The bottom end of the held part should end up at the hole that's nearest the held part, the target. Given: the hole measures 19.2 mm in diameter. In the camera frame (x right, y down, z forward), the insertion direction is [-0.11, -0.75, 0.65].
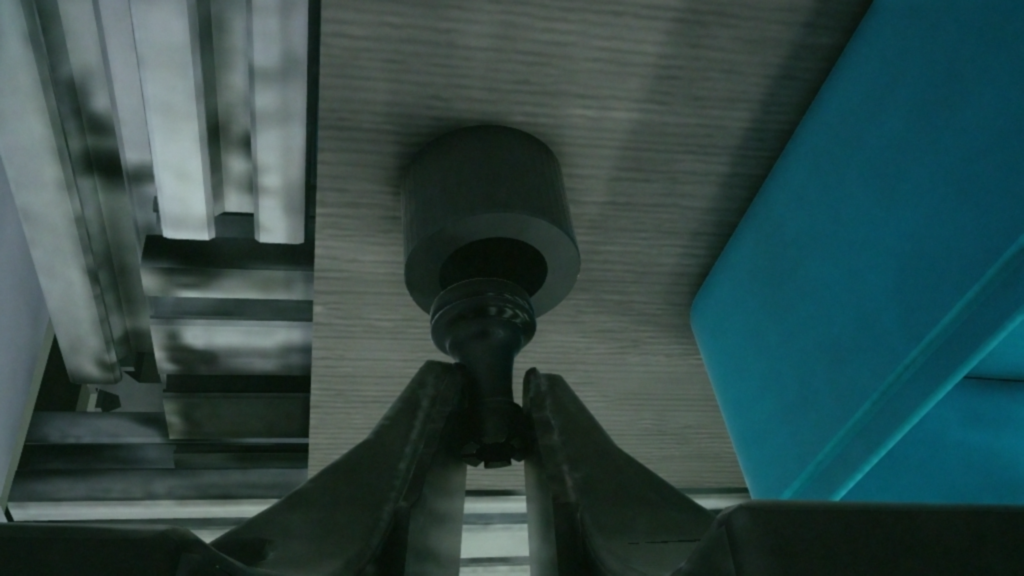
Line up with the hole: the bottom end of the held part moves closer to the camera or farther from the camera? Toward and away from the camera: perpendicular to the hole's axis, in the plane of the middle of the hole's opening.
farther
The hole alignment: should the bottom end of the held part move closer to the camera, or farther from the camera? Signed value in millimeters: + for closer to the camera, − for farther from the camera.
-1
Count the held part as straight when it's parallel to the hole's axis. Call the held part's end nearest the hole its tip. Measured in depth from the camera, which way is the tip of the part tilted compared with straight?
Toward the camera
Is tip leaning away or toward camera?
toward
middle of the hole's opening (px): (493,275)
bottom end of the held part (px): (481,307)
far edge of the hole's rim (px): (497,309)
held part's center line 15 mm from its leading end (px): (489,383)
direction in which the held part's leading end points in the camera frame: [-0.10, -0.80, 0.60]
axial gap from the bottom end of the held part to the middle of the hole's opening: 8 mm
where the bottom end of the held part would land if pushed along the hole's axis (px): (477,273)
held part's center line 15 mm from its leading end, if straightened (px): (489,380)
